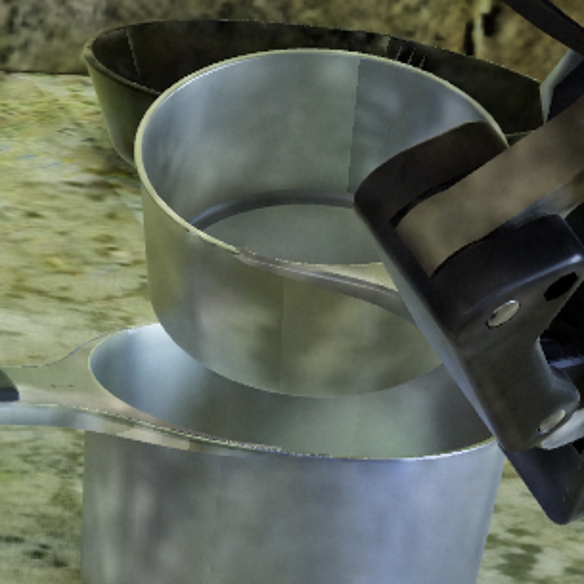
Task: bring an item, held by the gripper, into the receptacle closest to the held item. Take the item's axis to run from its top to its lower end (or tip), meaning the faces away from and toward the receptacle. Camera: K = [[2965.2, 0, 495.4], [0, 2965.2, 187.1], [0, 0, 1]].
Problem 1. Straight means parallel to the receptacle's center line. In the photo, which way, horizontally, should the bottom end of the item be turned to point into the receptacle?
Left
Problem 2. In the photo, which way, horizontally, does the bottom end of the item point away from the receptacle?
Right
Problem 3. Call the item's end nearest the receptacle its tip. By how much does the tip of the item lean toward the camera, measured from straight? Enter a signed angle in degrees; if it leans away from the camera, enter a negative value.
-22°
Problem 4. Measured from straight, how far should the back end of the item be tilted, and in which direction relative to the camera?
22°, away from the camera
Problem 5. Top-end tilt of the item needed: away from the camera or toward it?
The top end needs tilting 22° away from the camera.
